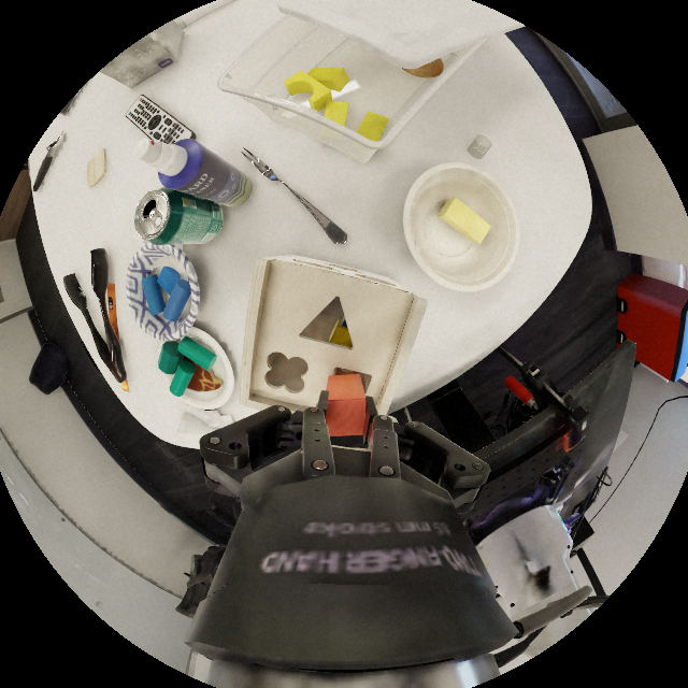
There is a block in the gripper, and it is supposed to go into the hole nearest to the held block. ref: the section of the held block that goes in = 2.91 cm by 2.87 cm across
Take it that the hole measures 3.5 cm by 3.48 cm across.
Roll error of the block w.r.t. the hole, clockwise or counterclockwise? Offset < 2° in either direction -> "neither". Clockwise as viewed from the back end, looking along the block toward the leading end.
counterclockwise
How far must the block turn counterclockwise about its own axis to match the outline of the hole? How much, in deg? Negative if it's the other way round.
-18
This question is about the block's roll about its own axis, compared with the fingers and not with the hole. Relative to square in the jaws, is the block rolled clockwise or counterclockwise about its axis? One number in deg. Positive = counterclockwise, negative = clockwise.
11
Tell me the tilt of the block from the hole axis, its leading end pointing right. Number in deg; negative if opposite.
-1
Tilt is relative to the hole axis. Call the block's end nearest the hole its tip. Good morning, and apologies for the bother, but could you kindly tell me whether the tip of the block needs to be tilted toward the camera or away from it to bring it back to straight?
Toward
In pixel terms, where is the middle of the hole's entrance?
[348, 387]
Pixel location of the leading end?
[345, 389]
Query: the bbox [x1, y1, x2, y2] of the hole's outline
[326, 366, 372, 405]
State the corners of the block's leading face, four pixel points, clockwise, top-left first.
[328, 375], [360, 373], [361, 403], [330, 404]
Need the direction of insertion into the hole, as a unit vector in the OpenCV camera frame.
[0.01, -0.36, 0.93]
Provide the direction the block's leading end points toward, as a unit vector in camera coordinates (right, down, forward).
[-0.01, -0.16, 0.99]
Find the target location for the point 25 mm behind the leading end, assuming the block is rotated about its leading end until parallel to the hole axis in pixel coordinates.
[345, 405]
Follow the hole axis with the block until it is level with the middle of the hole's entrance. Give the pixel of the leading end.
[345, 387]
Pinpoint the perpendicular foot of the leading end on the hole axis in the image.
[349, 389]
